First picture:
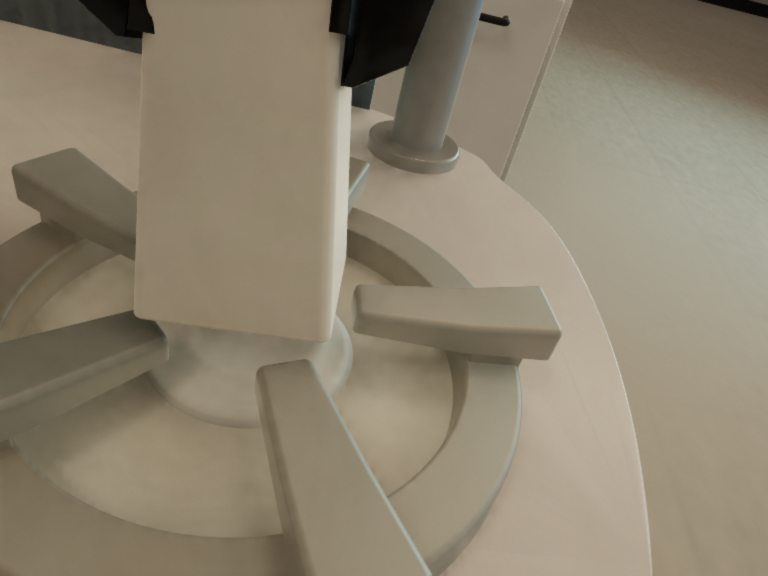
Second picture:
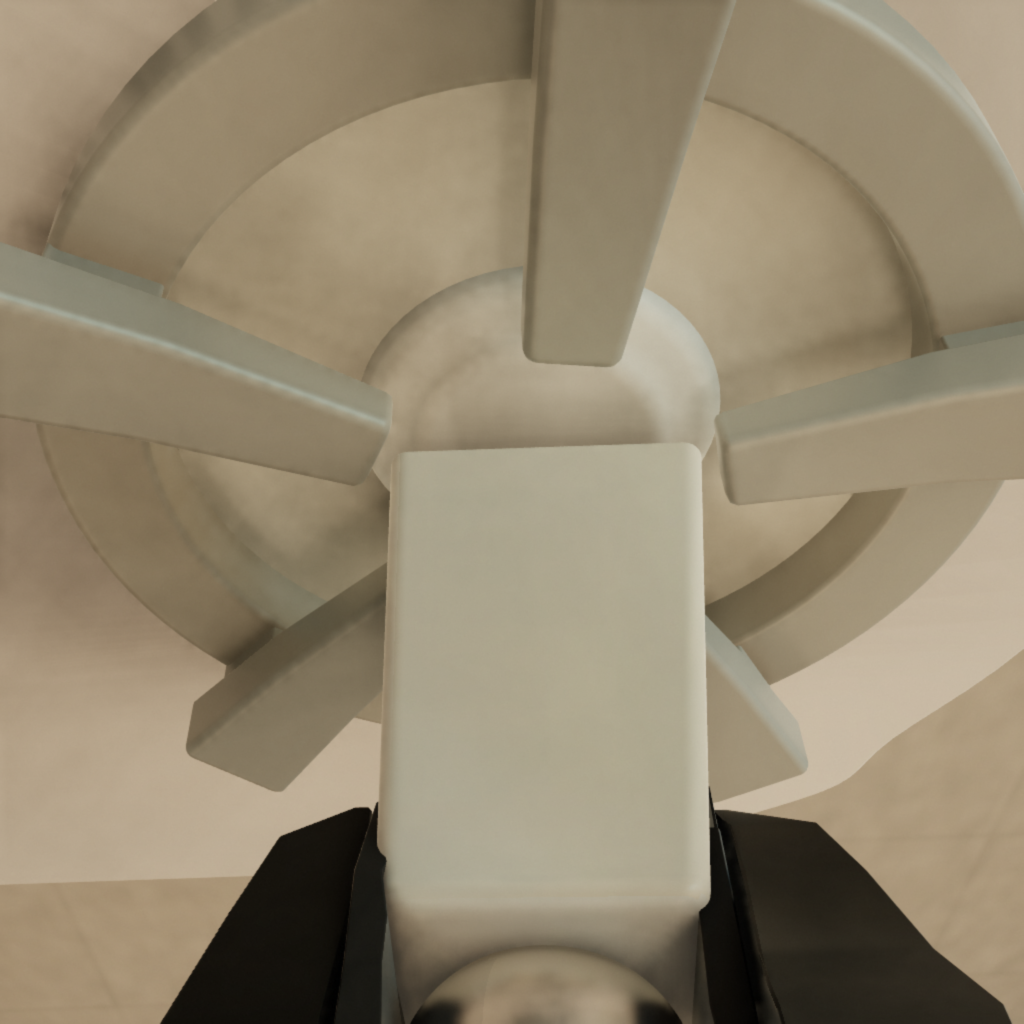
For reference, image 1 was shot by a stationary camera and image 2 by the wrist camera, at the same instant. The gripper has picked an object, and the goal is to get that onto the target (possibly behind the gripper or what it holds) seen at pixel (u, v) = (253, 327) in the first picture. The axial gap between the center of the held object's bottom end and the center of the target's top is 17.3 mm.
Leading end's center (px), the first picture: [253, 282]
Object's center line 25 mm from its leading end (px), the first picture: [256, 168]
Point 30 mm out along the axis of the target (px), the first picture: [262, 220]
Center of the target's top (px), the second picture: [541, 445]
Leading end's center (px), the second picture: [551, 564]
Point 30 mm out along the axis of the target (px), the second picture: [555, 618]
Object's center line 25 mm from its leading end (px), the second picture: [549, 711]
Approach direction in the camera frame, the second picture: [-0.04, -0.70, 0.72]
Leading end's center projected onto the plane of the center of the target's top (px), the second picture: [543, 471]
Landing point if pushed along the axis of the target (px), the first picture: [248, 341]

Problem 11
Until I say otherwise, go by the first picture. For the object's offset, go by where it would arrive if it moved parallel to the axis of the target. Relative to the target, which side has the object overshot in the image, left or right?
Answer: Left

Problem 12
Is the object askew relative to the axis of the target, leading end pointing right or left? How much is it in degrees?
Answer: Right, 2 degrees

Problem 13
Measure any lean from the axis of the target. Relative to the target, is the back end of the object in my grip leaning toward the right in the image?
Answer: No

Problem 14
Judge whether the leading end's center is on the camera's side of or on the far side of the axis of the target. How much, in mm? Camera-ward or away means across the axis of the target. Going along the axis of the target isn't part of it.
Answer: Camera's side, 4.5 mm

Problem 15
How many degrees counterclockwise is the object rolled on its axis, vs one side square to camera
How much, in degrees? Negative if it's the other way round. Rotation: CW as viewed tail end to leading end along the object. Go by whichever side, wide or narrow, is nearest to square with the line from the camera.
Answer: -12

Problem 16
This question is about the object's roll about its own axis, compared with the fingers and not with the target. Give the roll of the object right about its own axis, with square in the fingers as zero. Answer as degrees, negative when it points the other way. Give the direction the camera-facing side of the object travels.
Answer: 1

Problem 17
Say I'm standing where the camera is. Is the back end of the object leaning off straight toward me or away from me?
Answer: Away

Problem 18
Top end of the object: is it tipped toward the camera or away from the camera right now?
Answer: away
